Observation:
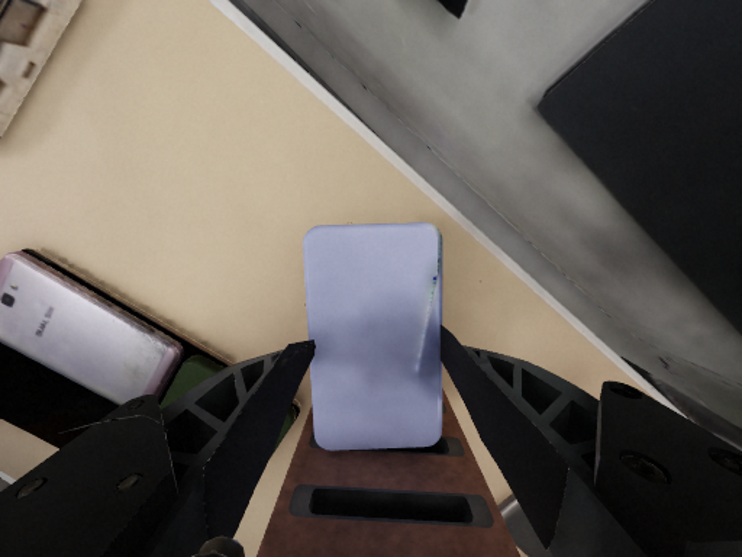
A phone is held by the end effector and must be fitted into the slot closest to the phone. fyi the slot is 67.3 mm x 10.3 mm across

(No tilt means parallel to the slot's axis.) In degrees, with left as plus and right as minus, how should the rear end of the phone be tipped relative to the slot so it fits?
-5°

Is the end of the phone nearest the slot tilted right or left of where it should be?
right

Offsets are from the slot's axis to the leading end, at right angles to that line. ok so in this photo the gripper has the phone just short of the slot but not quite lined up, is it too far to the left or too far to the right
too far to the left

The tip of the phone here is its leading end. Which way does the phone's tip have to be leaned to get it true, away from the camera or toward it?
Away

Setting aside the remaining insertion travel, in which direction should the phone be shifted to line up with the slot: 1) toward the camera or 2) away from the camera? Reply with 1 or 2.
2

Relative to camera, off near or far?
Near
